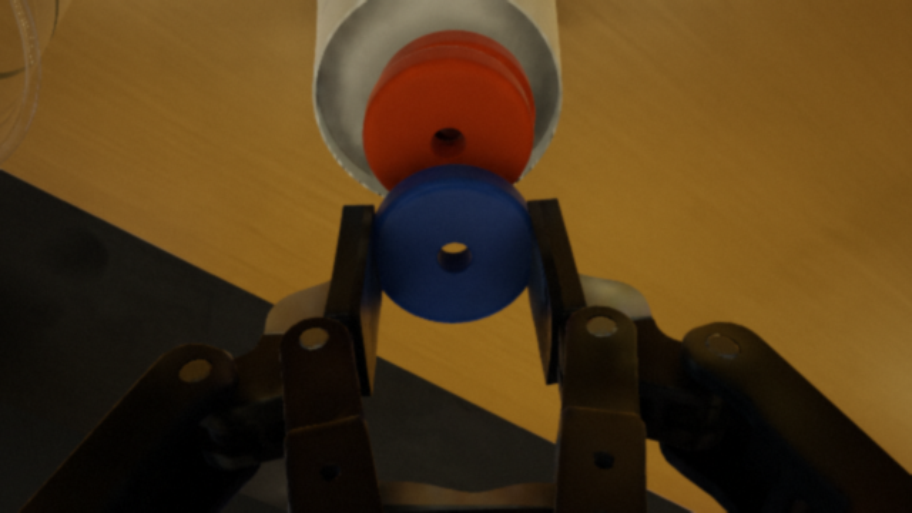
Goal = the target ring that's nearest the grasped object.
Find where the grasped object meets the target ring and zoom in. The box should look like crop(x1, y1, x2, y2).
crop(120, 0, 620, 500)
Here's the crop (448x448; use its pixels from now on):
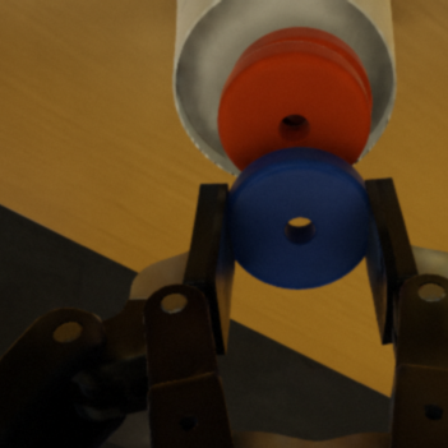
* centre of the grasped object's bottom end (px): [298, 211]
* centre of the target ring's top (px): [294, 129]
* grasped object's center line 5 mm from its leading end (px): [299, 221]
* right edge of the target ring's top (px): [371, 125]
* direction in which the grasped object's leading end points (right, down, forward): [-0.03, -0.53, 0.85]
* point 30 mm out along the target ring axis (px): [297, 200]
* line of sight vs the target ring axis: 29°
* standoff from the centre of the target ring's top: 4 mm
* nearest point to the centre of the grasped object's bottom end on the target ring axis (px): [294, 137]
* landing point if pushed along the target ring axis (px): [298, 201]

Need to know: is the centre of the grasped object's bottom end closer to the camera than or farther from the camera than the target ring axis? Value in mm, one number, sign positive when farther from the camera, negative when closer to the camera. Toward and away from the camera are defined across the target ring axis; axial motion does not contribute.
+21

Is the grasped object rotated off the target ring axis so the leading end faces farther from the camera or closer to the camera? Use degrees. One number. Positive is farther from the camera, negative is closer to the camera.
+6

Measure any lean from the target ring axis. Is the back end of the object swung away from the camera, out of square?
No
